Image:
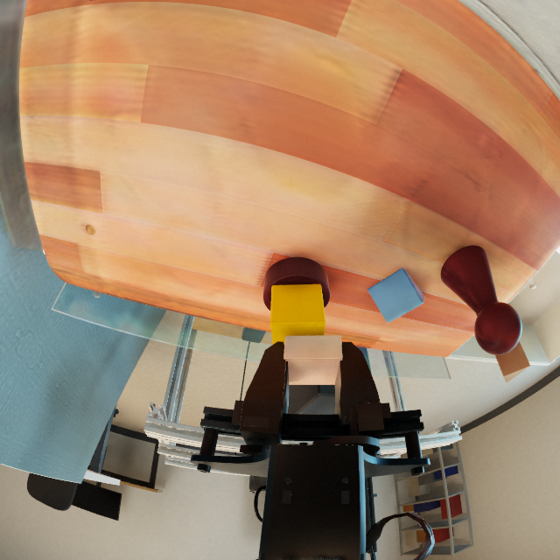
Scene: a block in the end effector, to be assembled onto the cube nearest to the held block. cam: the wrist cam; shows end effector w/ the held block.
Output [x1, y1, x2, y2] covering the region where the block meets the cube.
[210, 250, 370, 410]
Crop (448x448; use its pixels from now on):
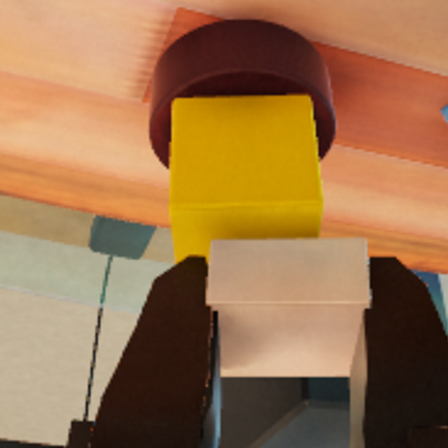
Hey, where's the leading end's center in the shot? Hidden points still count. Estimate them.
(288, 280)
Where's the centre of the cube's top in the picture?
(246, 249)
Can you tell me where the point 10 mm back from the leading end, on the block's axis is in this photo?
(288, 324)
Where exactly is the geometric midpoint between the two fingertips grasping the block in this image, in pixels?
(288, 285)
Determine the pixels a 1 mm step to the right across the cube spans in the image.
5.2
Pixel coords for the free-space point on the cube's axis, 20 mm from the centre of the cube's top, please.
(249, 341)
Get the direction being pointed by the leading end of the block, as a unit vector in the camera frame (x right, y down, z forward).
[0.07, -0.67, 0.74]
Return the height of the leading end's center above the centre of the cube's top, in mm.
4.6
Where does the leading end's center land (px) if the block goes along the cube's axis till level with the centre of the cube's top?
(287, 260)
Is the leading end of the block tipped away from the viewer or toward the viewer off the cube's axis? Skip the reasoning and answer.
Away
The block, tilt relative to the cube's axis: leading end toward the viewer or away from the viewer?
Away
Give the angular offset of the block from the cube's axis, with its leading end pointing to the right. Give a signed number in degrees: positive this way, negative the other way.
3.5
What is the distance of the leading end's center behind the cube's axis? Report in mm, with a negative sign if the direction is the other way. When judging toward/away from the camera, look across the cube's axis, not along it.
5.0
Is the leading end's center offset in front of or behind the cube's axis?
Behind
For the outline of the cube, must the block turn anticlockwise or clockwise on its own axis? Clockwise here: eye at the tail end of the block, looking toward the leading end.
Clockwise
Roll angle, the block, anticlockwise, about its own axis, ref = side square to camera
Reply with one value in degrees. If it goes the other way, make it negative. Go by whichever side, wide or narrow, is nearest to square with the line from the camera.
0.1
